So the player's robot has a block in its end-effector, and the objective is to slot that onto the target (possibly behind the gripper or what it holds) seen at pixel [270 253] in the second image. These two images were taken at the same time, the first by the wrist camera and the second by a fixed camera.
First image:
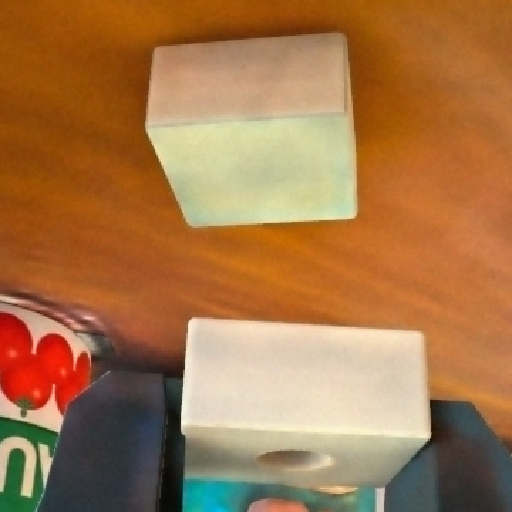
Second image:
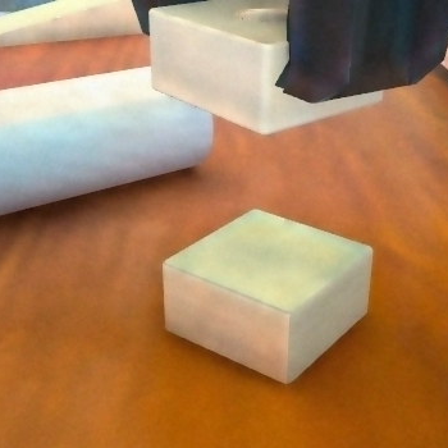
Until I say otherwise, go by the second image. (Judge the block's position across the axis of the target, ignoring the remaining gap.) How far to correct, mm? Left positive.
-1.5 mm
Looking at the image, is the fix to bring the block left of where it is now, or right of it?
The fix is to bring it right.
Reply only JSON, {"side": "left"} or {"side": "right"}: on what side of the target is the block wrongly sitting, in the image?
{"side": "left"}
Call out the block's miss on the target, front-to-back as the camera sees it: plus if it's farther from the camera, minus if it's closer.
+7.2 mm
